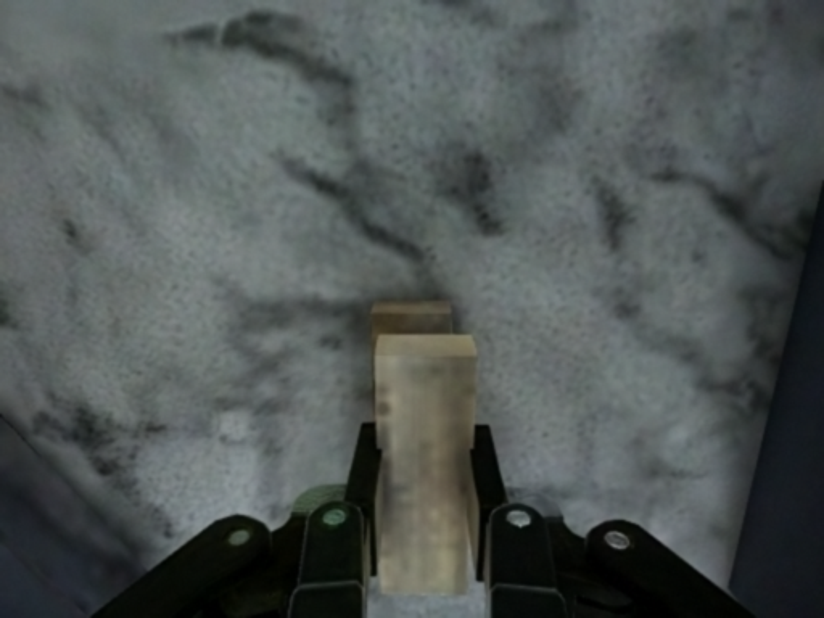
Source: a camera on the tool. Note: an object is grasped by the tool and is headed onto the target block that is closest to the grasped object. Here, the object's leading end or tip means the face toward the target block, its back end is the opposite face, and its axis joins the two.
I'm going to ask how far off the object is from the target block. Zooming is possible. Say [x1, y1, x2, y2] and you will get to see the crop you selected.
[230, 208, 640, 618]
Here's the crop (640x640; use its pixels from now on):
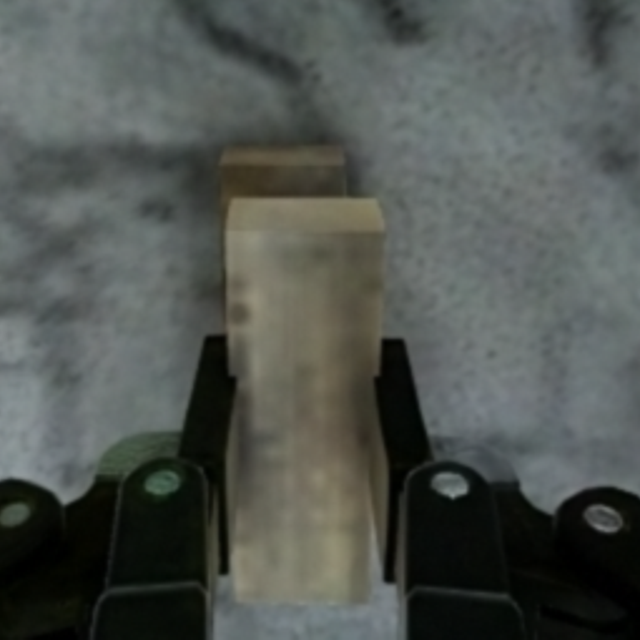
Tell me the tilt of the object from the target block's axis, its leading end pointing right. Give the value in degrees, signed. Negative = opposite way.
0
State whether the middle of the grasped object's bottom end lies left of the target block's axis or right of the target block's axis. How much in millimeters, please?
3.6 mm right
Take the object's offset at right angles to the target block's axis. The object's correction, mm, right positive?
-3.6 mm
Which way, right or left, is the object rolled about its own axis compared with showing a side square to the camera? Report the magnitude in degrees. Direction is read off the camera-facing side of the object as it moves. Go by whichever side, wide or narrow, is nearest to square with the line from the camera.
1 deg right
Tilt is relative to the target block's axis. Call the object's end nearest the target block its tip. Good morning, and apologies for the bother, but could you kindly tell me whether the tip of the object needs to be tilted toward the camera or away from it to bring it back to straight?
Away
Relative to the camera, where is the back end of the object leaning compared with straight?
Away from the camera
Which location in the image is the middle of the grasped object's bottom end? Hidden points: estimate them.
[302, 384]
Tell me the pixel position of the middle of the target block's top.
[284, 337]
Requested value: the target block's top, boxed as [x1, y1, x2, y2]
[216, 162, 347, 491]
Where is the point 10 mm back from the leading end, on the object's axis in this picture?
[303, 417]
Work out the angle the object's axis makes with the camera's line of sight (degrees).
34
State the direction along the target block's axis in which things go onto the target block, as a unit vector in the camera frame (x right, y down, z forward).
[0.01, -0.27, 0.96]
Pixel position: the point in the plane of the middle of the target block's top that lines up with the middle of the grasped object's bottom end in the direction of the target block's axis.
[301, 334]
